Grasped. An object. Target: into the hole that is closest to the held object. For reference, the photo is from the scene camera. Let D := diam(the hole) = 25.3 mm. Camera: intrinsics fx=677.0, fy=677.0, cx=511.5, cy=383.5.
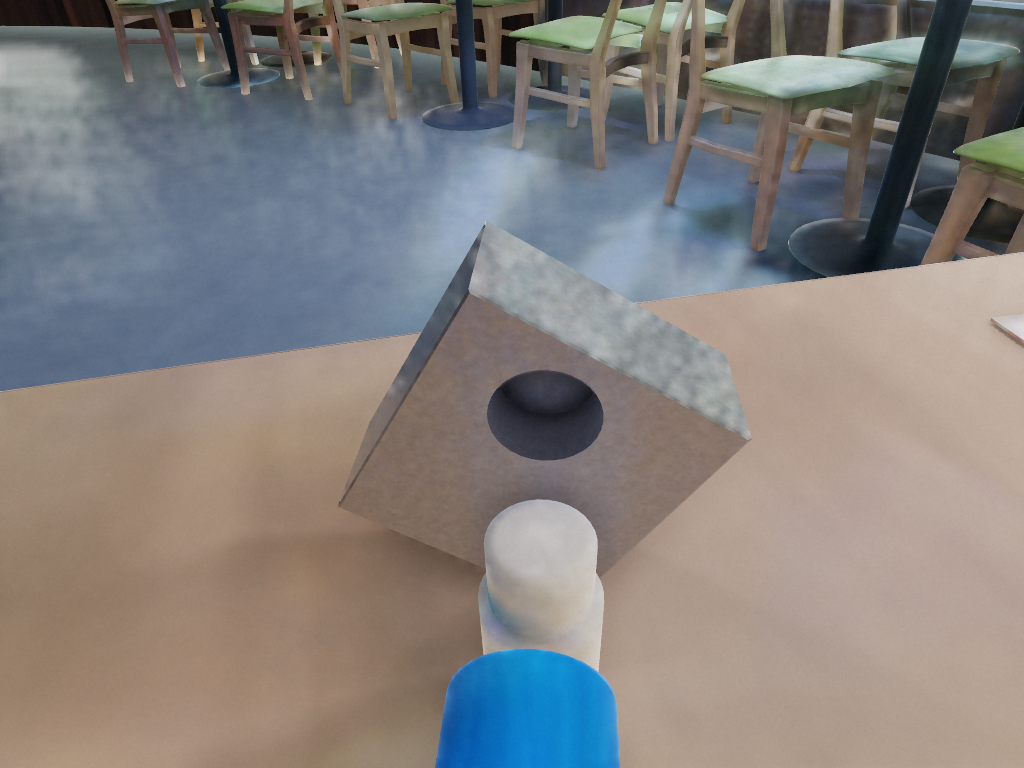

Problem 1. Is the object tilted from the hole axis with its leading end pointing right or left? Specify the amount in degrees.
Left, 1°
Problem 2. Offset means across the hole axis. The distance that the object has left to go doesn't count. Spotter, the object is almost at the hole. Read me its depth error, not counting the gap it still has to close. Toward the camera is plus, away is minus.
-2 mm
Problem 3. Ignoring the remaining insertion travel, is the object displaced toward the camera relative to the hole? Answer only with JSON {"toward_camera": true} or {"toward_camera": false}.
{"toward_camera": false}
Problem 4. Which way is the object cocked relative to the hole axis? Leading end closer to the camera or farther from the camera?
Farther
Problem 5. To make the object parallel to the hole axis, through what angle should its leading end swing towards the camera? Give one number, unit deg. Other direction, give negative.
+4
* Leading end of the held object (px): [530, 702]
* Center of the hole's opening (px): [544, 417]
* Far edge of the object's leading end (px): [528, 749]
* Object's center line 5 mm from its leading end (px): [529, 735]
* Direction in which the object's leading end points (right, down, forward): [0.07, -0.54, 0.84]
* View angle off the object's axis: 58°
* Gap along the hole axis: 63 mm
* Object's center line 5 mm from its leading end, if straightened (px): [528, 737]
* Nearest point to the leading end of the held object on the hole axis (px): [528, 695]
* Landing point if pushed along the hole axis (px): [546, 424]
